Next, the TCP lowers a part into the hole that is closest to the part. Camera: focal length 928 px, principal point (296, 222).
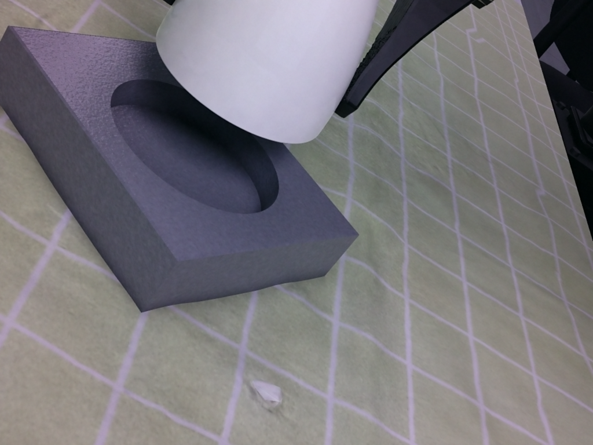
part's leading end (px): (239, 81)
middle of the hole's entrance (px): (197, 143)
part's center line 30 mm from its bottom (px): (277, 22)
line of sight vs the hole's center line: 62°
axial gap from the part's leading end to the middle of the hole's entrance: 26 mm
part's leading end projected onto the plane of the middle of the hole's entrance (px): (208, 128)
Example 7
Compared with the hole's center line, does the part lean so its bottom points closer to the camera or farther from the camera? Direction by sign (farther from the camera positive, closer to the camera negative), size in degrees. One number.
1
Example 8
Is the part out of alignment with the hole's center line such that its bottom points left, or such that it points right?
right
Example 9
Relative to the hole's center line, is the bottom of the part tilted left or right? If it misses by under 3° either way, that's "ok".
ok
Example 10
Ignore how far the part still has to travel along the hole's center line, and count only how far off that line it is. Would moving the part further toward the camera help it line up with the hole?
Yes
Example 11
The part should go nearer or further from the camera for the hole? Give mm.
Nearer, 17 mm.
